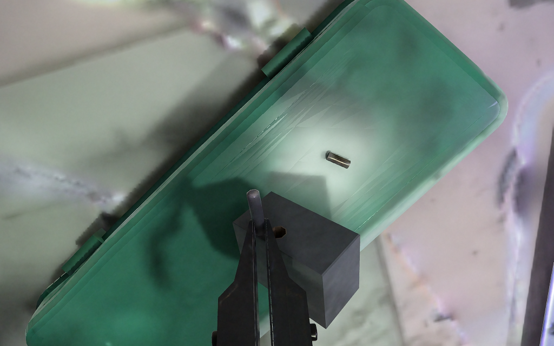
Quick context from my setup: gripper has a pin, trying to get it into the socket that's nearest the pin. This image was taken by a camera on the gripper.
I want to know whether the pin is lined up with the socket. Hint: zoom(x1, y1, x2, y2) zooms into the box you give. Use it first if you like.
zoom(200, 160, 300, 260)
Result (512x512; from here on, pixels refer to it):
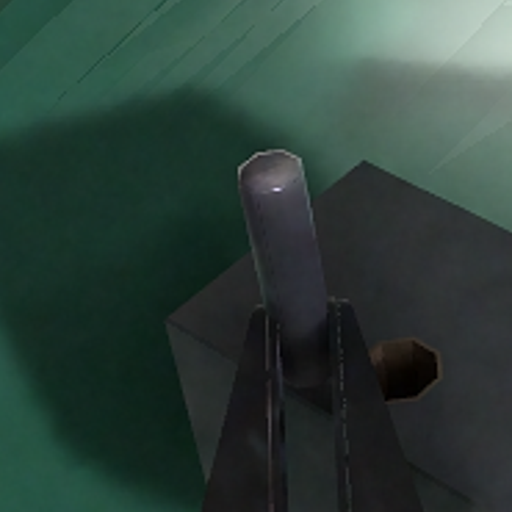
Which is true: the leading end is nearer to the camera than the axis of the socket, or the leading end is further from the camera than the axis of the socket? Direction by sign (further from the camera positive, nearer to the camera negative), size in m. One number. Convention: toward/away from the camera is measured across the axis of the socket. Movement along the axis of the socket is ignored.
-0.0021
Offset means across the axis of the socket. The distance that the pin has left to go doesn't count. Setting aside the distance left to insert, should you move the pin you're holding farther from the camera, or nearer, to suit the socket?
Farther
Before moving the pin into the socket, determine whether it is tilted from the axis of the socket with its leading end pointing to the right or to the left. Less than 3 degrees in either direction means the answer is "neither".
neither
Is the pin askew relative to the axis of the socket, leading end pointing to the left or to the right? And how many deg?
0 degrees
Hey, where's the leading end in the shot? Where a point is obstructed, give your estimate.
(309, 367)
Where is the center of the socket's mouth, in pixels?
(398, 370)
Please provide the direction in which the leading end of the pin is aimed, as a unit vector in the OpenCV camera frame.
[0.12, 0.79, 0.60]
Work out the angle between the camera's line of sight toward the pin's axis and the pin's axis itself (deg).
45 degrees
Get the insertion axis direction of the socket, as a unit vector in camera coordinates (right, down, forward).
[0.11, 0.79, 0.60]
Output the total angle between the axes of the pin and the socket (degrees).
0 degrees
